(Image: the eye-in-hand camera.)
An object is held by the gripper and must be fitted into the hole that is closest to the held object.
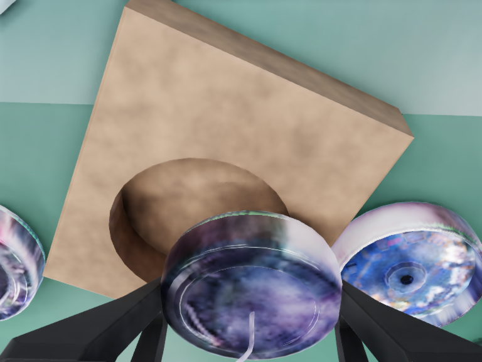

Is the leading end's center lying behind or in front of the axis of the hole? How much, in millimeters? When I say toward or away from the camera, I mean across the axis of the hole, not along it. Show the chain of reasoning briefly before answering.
Leading end at (251, 272), hole at (200, 236)
Gap along the axis ≈ 5.3 mm
Pushed straight in, it lands at (251, 262)
Its miss has a component of 22.0 px away from the viewer
Scale that way ≈ 2.0 px/mm
Offset = 22.0 / 2.0 = 11.0 mm
Answer: behind, 11.0 mm
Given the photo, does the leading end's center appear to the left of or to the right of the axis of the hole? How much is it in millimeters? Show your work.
Leading end at (251, 272), hole at (200, 236)
Gap along the axis ≈ 5.3 mm
Pushed straight in, it lands at (251, 262)
Its miss has a component of 52.8 px to the right
Scale that way ≈ 2.68 px/mm
Offset = 52.8 / 2.68 = 19.7 mm
Answer: right, 19.7 mm
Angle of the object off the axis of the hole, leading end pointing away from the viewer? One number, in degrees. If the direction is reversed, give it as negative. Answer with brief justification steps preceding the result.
If it were straight, the object would be seen about 45° from end-on
It's seen about 48° from end-on
Its tail end leans 48 - 45 = 3° away from the viewer, so its leading end points toward the viewer
Answer: -3
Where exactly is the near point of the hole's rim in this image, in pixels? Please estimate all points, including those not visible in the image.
(204, 158)
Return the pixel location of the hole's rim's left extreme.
(108, 228)
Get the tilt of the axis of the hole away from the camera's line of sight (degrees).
41°
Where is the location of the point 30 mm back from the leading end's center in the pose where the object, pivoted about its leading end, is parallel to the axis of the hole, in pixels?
(249, 340)
